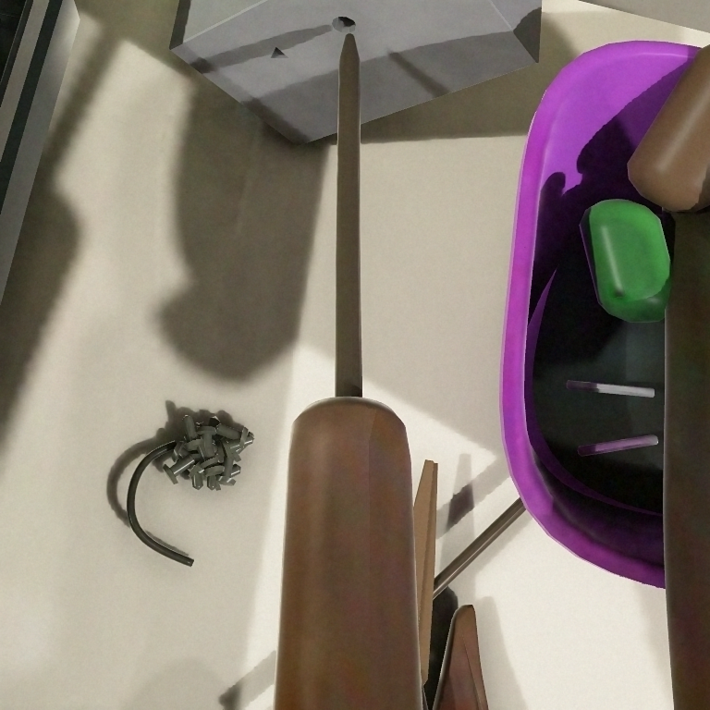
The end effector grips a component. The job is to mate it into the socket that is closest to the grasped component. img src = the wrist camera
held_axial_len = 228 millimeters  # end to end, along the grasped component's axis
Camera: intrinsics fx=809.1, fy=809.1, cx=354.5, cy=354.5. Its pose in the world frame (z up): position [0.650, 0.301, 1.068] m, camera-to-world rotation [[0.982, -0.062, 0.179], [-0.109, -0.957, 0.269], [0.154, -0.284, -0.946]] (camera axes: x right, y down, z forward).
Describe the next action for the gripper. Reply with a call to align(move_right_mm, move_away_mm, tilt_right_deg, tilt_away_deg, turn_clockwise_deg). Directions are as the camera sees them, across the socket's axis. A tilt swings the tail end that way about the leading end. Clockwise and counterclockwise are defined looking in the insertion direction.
align(-1.9, 3.1, -5, 11, 0)
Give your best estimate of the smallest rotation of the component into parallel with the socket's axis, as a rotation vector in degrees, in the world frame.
[11, -3, -5]
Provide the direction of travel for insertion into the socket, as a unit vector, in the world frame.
[0.22, 0.97, 0.00]
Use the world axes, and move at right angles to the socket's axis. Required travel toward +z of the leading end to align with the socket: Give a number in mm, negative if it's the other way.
-3
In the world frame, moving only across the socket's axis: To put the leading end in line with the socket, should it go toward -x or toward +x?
-x
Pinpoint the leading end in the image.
x=349, y=37
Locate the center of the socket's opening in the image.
x=344, y=24
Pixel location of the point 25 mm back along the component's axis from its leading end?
x=349, y=108
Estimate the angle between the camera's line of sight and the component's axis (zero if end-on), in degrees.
40.0
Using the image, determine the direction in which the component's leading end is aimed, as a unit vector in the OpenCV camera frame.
[0.00, -0.88, 0.48]
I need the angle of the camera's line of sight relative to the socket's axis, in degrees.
50.5
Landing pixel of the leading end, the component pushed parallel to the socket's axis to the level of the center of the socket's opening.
x=352, y=17
